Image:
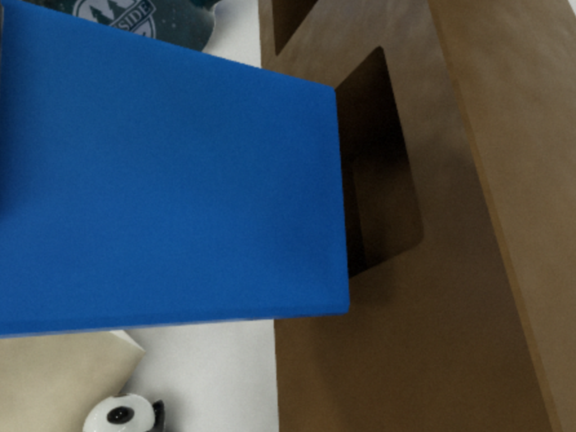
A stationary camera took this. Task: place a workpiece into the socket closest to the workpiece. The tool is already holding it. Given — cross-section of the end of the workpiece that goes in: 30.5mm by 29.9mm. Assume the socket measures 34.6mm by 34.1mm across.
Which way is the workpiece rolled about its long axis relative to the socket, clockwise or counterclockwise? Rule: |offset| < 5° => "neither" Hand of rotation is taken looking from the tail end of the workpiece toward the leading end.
Clockwise

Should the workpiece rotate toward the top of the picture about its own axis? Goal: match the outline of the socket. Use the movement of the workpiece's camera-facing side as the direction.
Yes

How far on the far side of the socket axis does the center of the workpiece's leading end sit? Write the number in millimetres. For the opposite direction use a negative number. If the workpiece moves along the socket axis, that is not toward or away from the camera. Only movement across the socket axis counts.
-4.2

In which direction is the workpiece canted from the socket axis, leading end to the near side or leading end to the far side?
Far side

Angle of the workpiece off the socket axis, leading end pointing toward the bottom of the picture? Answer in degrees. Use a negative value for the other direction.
-4
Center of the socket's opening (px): (334, 180)
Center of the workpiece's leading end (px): (277, 208)
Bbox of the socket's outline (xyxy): [281, 36, 426, 307]
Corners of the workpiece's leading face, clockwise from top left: (228, 139), (338, 78), (353, 315), (230, 311)
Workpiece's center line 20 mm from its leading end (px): (150, 197)
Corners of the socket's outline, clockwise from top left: (382, 36), (426, 240), (292, 307), (281, 145)
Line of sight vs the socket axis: 58°
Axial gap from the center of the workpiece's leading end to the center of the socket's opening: 11.6 mm
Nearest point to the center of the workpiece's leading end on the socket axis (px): (274, 167)
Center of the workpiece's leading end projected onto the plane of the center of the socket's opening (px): (341, 220)
